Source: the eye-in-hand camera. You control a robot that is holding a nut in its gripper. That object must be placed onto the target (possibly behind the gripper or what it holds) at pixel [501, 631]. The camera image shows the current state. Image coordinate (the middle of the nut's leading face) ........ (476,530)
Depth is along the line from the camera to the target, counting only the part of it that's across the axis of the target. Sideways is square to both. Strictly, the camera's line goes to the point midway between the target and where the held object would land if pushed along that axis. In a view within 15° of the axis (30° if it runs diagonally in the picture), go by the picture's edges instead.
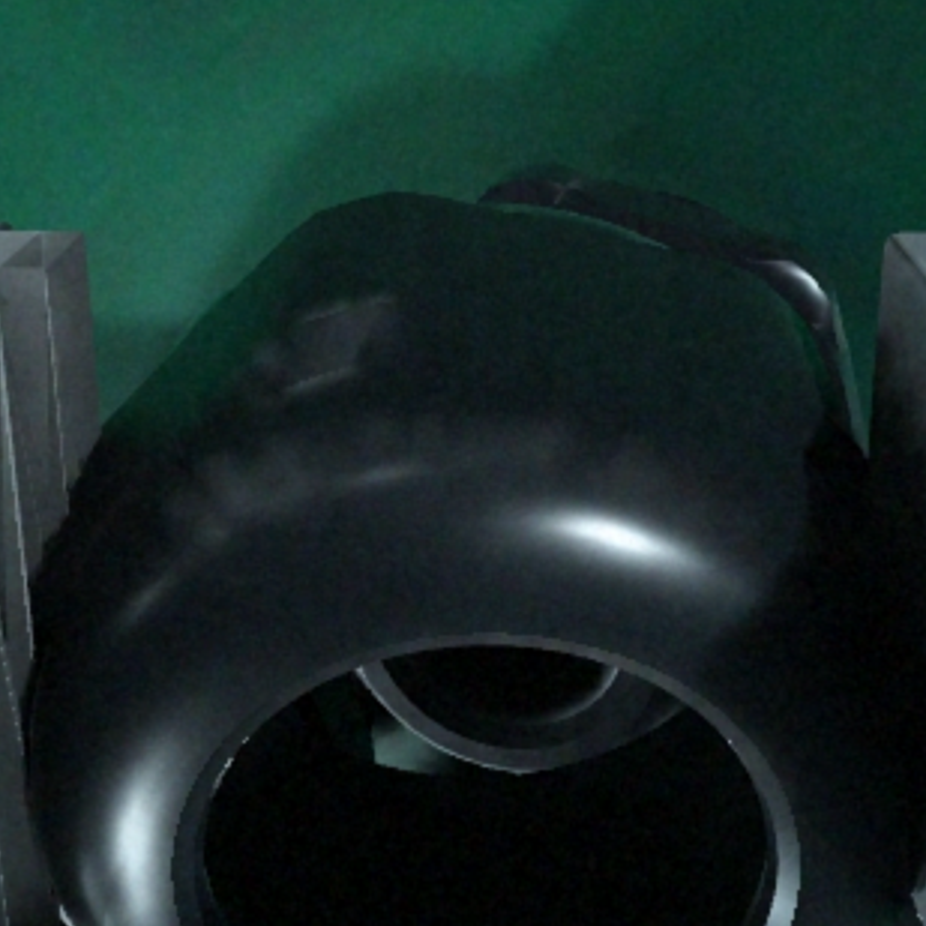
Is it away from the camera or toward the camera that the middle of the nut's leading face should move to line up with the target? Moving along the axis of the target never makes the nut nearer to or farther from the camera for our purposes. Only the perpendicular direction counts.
away

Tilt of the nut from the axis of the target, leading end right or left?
left
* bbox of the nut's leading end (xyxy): [120, 196, 832, 803]
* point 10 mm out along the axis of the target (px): (457,718)
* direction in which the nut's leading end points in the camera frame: [0.01, -0.47, 0.88]
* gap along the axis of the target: 9.3 mm
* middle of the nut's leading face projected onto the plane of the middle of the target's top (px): (517,461)
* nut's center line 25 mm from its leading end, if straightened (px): (315,802)
